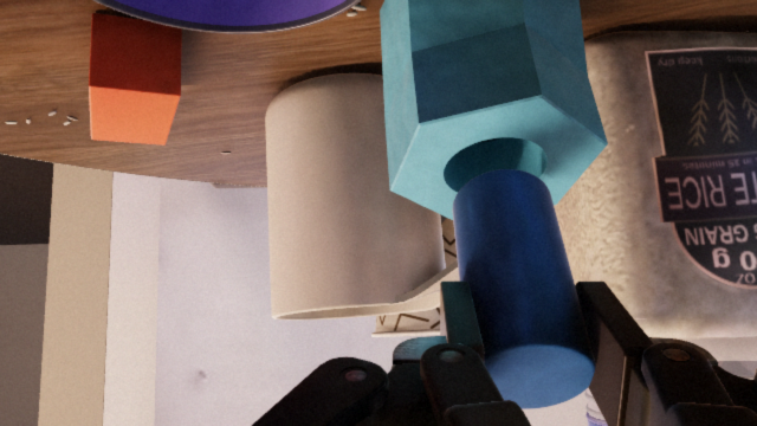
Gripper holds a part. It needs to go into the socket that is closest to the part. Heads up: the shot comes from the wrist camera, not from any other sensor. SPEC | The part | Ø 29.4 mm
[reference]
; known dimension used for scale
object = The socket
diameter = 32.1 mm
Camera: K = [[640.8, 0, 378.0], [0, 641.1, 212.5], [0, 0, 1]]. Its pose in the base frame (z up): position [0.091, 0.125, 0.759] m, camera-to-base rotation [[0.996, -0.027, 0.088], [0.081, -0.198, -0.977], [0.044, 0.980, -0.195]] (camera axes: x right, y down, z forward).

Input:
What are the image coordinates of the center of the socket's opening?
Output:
[495, 169]

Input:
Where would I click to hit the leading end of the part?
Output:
[501, 204]

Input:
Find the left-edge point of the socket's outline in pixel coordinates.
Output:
[444, 178]

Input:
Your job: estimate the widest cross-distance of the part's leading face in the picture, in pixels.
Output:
100

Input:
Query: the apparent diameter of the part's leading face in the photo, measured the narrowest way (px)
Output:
69

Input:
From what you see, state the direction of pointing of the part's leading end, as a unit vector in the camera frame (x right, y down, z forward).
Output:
[0.01, -0.70, 0.71]

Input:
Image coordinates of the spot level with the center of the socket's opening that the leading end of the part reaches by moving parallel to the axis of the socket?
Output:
[495, 169]

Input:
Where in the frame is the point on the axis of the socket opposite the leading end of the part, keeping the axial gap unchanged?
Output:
[501, 204]

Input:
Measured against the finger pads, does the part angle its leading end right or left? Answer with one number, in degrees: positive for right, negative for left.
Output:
-1

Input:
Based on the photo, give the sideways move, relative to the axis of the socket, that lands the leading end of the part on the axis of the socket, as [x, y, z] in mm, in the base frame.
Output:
[0.0, 0.2, -0.1]

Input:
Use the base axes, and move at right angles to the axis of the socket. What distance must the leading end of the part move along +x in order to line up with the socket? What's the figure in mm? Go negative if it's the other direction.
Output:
0.0

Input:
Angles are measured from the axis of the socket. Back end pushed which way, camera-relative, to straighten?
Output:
Away from the camera.

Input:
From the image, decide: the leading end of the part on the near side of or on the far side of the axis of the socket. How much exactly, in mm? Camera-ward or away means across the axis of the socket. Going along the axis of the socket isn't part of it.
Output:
0.2 mm to the far side

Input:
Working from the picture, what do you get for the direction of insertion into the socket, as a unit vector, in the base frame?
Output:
[0.02, -0.34, -0.94]
